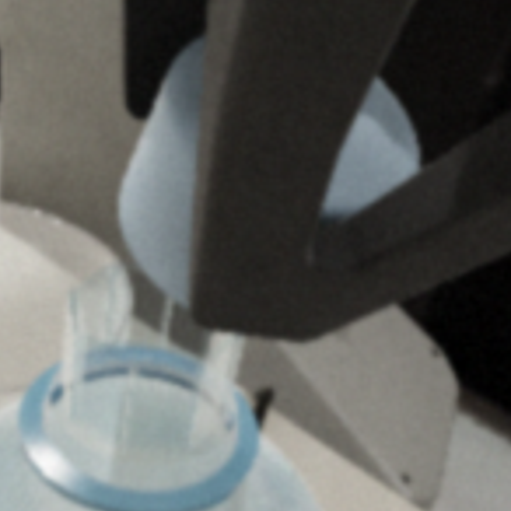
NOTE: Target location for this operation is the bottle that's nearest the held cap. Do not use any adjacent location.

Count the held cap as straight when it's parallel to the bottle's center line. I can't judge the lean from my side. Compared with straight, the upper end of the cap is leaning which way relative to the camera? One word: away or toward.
toward
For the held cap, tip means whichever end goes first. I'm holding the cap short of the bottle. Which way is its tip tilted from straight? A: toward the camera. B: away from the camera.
B
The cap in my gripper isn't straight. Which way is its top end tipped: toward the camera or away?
Toward the camera.
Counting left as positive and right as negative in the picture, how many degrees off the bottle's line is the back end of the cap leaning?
-11°
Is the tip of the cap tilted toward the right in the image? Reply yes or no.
no
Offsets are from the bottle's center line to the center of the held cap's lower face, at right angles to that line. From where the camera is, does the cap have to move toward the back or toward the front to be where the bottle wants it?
back
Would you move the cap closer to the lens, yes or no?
No
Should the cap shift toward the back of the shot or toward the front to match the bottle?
Toward the back
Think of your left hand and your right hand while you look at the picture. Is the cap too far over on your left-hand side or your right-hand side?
It's too far over on the right-hand side.
